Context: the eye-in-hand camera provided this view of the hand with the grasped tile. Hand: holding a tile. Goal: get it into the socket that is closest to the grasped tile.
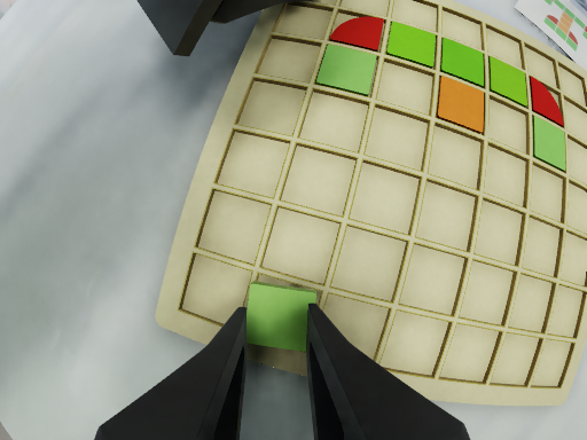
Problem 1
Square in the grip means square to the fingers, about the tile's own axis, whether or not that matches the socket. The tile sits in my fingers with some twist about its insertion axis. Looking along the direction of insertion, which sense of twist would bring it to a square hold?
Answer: Counterclockwise
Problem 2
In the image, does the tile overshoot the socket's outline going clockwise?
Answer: No.
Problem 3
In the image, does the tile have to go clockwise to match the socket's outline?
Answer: Yes.
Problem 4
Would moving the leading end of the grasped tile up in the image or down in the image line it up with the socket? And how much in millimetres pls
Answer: 0 mm
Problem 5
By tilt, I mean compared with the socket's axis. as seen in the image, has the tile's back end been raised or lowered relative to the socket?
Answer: it's been lowered.
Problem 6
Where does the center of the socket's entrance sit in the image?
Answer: [281, 312]
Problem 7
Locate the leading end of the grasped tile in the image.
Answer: [279, 315]
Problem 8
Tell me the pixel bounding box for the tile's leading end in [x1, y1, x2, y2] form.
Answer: [244, 280, 316, 347]
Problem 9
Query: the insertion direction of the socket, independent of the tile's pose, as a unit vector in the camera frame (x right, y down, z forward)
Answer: [0.06, 0.13, 0.99]
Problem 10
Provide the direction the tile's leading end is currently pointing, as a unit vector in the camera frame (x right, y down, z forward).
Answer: [0.01, -0.07, 1.00]
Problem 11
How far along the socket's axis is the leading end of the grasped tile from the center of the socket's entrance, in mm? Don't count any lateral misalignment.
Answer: Can't tell exactly when looking along the axis: probably 0 to 8 mm. A side view would settle it.
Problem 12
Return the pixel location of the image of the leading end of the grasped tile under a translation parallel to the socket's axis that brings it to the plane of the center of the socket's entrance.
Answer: [280, 313]
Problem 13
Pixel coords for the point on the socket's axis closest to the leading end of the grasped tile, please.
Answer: [280, 314]
